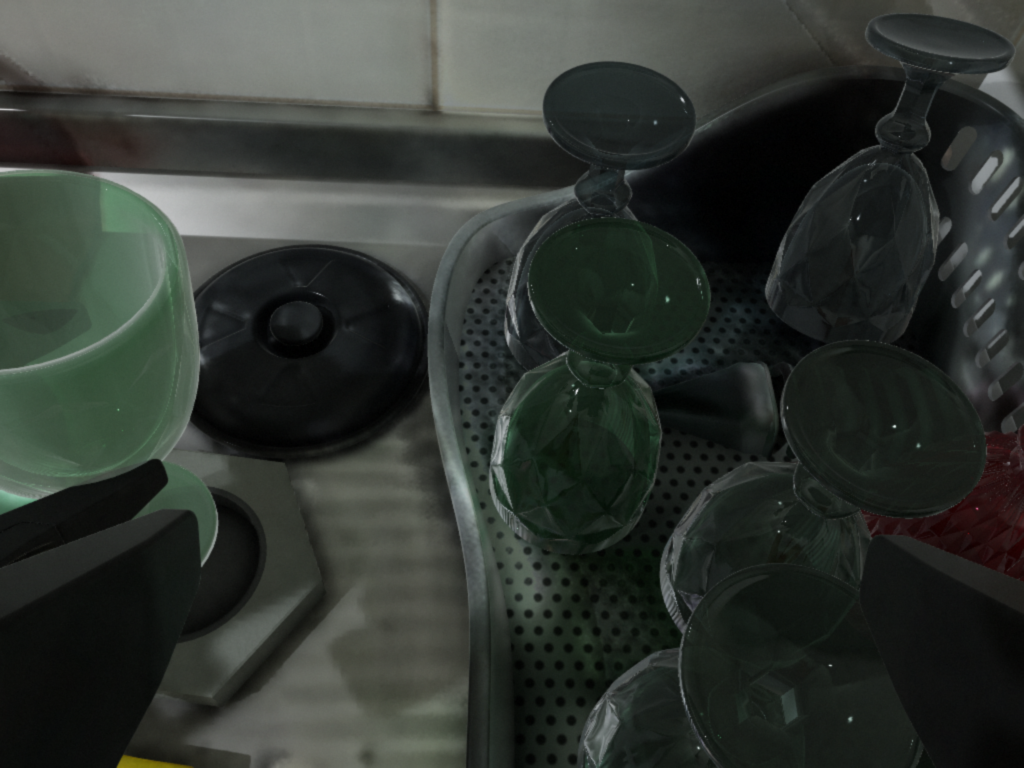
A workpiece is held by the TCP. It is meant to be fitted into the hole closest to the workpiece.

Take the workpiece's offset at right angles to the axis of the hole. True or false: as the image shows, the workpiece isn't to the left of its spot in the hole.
False

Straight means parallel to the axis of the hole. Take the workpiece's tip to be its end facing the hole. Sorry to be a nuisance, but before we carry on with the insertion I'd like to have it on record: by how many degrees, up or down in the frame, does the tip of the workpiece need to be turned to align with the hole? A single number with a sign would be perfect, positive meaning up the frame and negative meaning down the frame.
+4°

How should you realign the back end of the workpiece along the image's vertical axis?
Tilt it down

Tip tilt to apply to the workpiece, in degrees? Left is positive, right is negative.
-5°

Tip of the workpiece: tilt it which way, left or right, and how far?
5° to the right

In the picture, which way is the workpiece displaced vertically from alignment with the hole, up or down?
Down

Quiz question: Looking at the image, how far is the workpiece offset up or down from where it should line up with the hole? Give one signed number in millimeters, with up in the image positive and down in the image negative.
-1.3 mm

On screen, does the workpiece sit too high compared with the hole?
No
